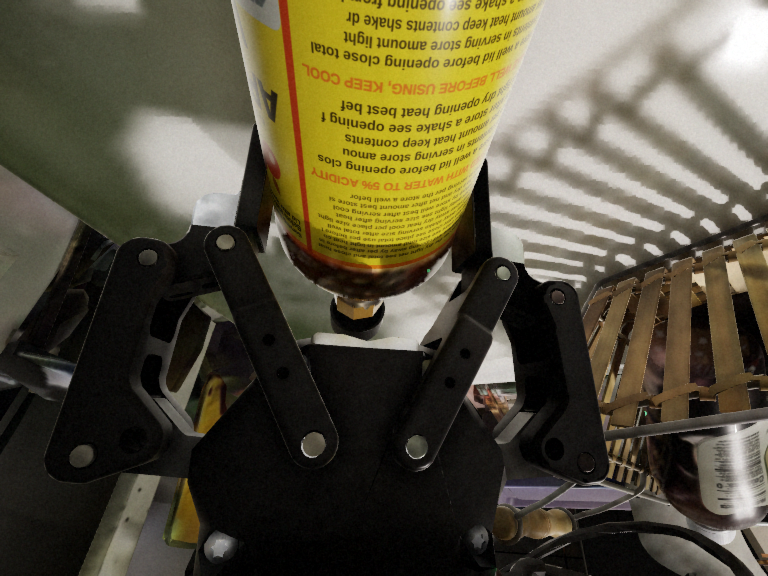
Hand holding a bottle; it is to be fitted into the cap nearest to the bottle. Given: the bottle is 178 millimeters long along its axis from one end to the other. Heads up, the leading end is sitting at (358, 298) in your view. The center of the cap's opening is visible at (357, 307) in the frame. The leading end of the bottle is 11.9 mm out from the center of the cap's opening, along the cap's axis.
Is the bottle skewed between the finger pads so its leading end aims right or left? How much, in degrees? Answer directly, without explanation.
6 deg right
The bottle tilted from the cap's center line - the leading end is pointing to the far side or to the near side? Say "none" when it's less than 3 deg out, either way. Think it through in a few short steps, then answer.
If it were straight, the bottle would be seen about 31° from end-on
It's seen about 31° from end-on
Its back end leans 31 - 31 = 0°
=> none
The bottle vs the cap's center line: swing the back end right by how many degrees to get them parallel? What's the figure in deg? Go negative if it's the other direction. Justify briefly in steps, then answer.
Leading end at (358, 298)
50 mm back along its center line: (362, 237)
If it were straight, that would be at (364, 236)
The difference has a component of 1.4 px left
At about 2.4 px/mm, that's 1.4 / 2.4 = 0.6 mm
Its back end leans asin(0.6 / 50) = 1° that way, so its leading end points right
=> 1
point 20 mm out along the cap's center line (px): (359, 287)
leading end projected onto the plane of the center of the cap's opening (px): (357, 309)
